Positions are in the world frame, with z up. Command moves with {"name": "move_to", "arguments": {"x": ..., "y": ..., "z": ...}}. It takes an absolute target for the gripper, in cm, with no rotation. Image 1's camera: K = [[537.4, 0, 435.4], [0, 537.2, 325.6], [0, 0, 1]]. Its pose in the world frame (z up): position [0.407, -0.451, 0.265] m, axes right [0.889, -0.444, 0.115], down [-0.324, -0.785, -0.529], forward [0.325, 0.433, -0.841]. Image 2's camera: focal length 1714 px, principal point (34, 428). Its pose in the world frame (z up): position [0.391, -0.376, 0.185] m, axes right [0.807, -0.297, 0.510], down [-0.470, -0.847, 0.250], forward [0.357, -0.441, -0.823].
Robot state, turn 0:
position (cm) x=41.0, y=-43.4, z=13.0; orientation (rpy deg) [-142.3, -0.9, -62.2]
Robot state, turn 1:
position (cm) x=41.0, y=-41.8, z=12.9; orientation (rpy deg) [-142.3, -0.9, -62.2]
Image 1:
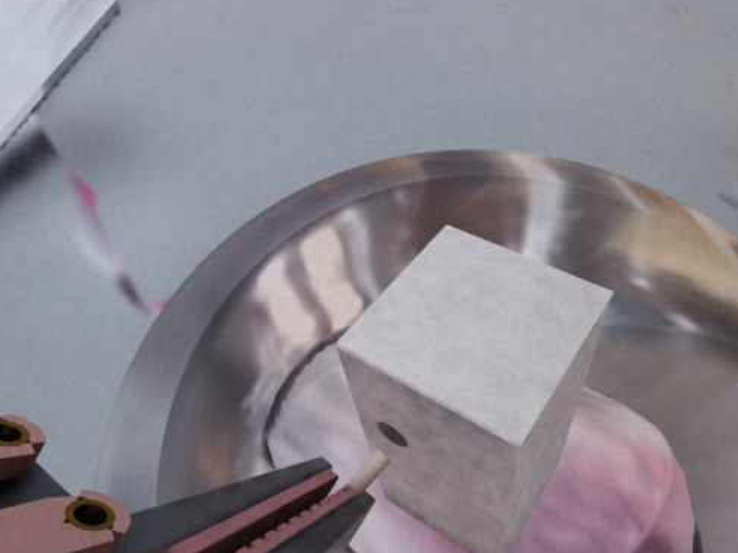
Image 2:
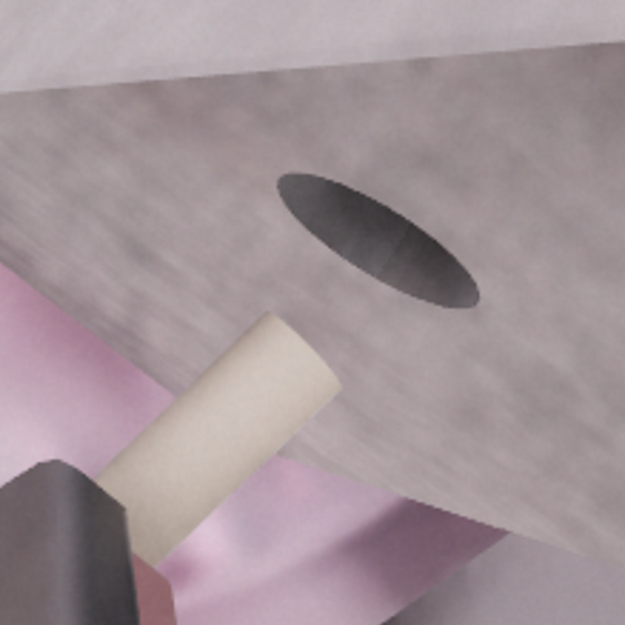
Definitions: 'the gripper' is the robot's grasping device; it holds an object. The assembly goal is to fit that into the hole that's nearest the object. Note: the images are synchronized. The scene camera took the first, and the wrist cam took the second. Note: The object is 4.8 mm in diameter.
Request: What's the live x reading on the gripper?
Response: 41.0
